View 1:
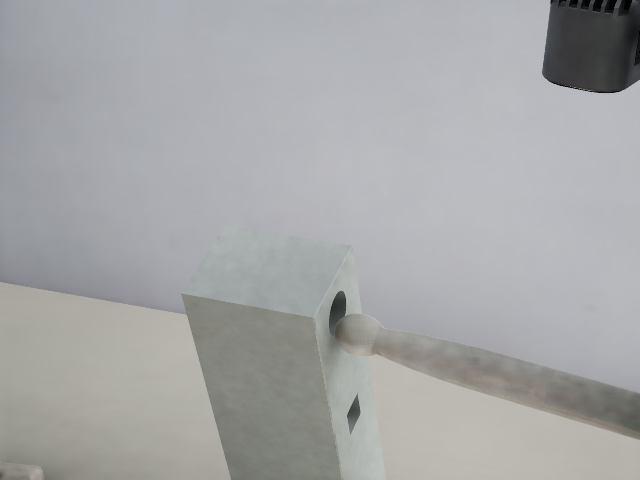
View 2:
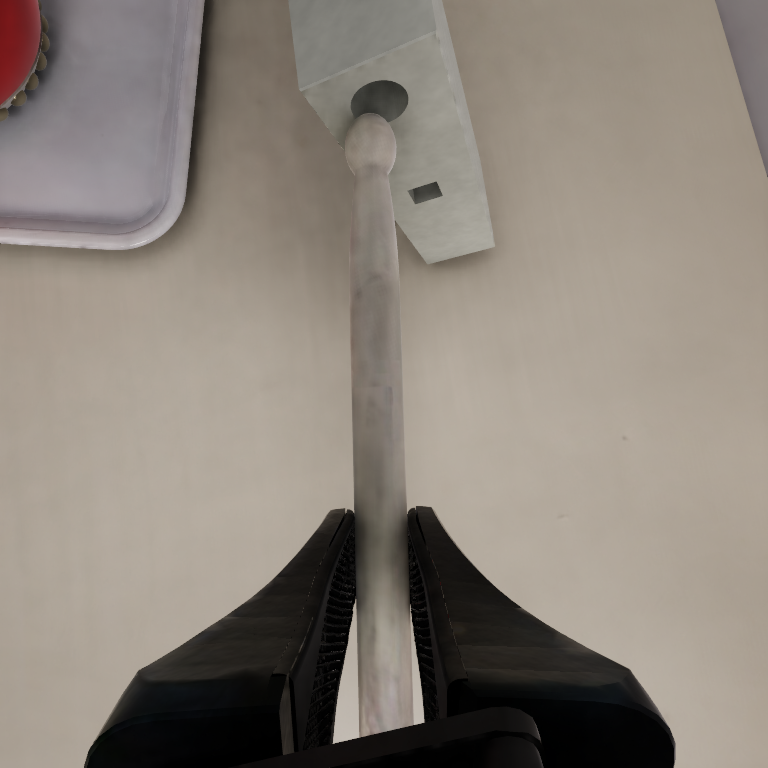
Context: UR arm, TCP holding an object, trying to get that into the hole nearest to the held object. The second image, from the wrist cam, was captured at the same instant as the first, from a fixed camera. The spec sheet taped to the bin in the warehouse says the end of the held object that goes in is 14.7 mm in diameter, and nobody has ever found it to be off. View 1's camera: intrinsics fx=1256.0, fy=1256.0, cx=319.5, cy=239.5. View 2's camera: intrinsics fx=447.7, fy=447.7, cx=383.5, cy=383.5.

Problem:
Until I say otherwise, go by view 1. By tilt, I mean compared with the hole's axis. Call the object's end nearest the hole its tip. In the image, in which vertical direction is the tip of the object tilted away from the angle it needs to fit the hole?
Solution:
Up
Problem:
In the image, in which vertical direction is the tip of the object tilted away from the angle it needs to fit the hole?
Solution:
Up
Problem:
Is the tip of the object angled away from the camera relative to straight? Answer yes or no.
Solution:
yes
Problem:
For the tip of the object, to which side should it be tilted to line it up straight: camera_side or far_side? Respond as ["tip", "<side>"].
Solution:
["tip", "camera_side"]
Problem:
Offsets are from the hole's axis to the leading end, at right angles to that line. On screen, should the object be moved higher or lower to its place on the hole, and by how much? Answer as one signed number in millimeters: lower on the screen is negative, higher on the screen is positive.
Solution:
+5 mm
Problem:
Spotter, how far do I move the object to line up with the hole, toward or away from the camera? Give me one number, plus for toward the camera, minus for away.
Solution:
-1 mm
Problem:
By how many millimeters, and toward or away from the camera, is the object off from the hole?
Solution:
1 mm toward the camera.
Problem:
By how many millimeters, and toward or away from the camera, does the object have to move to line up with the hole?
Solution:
1 mm away from the camera.
